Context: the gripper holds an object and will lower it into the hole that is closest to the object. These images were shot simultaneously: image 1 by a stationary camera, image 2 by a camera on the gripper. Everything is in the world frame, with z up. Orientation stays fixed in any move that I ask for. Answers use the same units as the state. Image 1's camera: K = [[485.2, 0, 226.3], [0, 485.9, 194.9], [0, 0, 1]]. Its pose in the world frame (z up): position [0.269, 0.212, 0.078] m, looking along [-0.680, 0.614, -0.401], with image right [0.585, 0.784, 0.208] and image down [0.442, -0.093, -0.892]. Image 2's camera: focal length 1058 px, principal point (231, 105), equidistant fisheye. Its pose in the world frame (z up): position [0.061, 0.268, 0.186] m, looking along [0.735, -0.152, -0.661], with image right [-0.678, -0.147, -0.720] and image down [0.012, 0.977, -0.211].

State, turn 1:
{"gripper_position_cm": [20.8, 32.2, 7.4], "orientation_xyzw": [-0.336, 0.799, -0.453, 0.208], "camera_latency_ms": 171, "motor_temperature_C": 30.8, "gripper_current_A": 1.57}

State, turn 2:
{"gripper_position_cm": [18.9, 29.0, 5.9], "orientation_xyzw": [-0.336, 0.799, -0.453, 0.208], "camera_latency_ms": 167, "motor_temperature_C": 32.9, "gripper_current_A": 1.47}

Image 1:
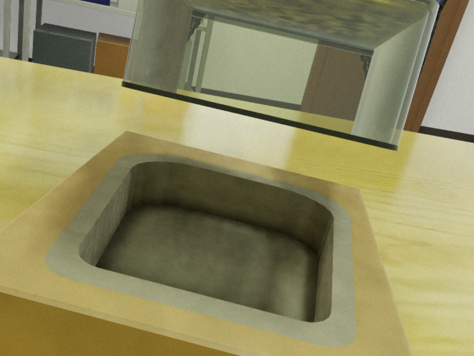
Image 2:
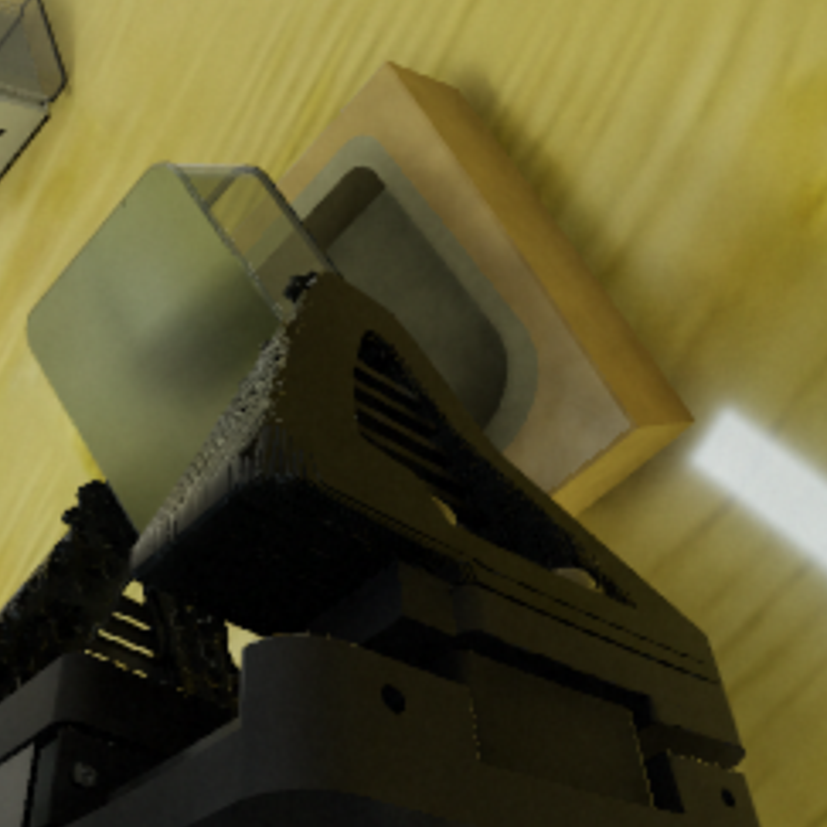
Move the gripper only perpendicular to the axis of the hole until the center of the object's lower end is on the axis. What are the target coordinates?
[18.9, 28.6, 5.9]
